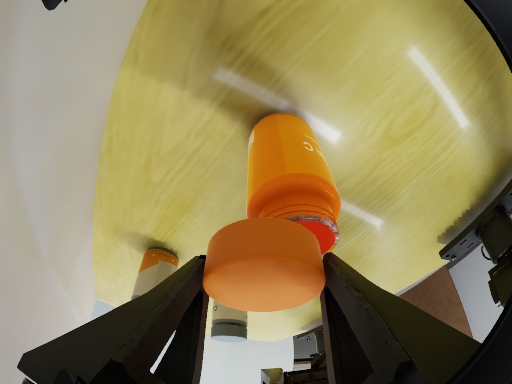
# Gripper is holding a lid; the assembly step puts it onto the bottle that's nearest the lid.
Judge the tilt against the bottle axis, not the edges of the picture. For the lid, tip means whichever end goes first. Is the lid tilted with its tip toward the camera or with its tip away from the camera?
It's tilted 3° with its tip away from the camera.
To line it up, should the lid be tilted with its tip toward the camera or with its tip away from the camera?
Tilt it 3° with its tip toward the camera.
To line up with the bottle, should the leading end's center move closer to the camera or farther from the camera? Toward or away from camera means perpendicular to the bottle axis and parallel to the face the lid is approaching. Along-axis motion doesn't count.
Farther
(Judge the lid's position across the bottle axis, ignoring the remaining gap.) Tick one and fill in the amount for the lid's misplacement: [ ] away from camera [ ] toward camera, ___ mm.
Toward camera, 4.7 mm
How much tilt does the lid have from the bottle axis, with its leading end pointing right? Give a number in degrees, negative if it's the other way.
0
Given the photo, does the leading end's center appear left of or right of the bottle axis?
Left
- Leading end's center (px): x=263, y=255
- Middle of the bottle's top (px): x=299, y=244
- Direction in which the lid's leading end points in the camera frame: [0.01, -0.64, 0.77]
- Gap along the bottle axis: 7.3 mm
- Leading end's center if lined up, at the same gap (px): x=301, y=256
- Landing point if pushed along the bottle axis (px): x=263, y=242
